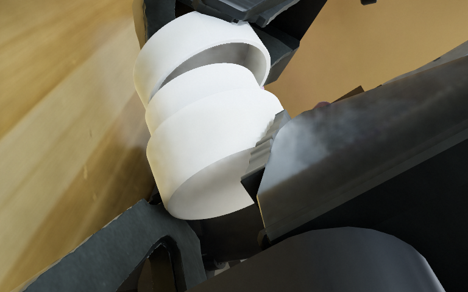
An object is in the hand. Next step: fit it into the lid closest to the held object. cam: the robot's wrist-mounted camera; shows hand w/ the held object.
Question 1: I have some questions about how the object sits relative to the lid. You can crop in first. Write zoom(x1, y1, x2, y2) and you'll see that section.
zoom(110, 10, 350, 250)
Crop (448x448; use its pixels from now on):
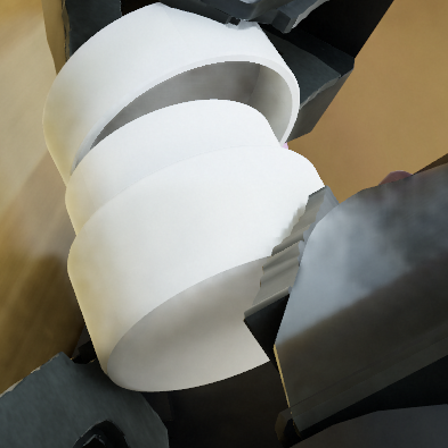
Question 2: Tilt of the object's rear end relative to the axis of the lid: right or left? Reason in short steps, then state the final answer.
Leading end at [171, 174]
20 mm back along its center line: [227, 301]
If it were straight, that would be at [240, 294]
The difference has a component of 14.5 px left
At about 8.16 px/mm, that's 14.5 / 8.16 = 1.8 mm
Its rear end leans asin(1.8 / 20) = 5° that way, so its leading end points right
=> Left
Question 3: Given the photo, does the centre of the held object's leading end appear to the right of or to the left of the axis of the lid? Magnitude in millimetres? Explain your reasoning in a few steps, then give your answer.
Leading end at [171, 174], lid at [190, 149]
Gap along the axis ≈ 1.8 mm
Pushed straight in, it lands at [165, 164]
Its miss has a component of 28.3 px left
Scale that way ≈ 7.5 px/mm
Offset = 28.3 / 7.5 = 3.8 mm
=> Left, 3.8 mm
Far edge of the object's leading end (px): [199, 218]
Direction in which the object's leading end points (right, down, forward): [-0.37, -0.82, 0.43]
